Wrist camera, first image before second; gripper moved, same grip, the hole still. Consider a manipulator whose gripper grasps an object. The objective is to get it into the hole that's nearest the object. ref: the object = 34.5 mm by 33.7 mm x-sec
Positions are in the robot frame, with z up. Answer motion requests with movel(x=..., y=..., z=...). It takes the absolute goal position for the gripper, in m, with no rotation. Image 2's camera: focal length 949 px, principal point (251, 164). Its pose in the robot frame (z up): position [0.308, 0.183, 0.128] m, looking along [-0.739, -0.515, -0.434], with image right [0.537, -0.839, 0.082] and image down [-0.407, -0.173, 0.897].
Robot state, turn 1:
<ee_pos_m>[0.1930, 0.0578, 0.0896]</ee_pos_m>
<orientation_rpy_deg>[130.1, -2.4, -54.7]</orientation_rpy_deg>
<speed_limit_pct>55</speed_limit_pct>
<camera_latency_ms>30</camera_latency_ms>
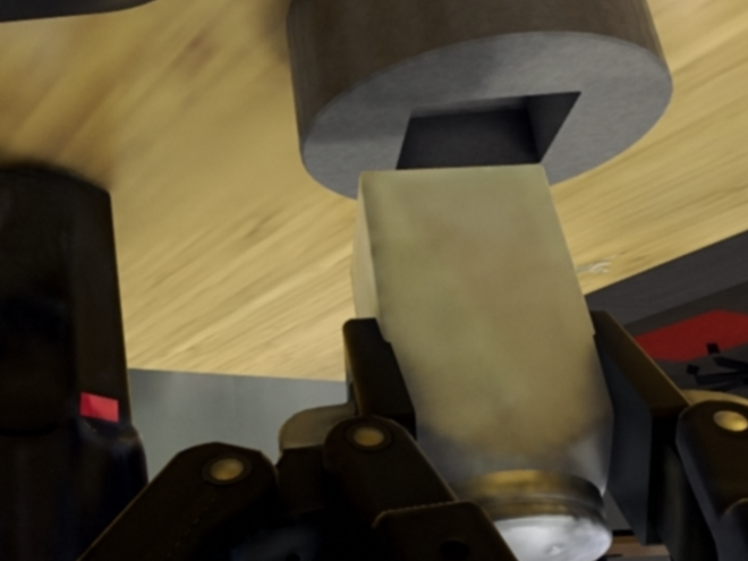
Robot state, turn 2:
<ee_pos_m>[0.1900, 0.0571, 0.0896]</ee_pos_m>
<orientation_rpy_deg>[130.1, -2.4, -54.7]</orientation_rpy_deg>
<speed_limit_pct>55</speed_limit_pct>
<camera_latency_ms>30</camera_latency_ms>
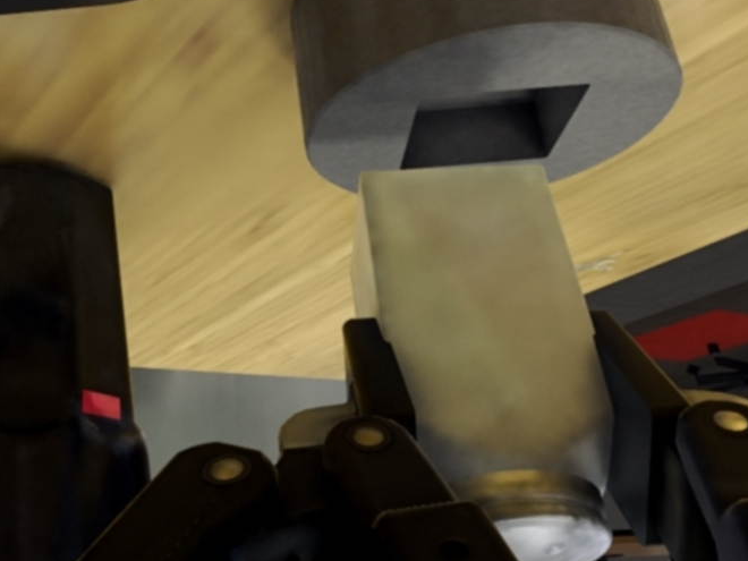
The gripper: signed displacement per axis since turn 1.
[-0.0030, -0.0007, 0.0000]

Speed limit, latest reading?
55%

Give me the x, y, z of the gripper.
[0.1900, 0.0571, 0.0896]
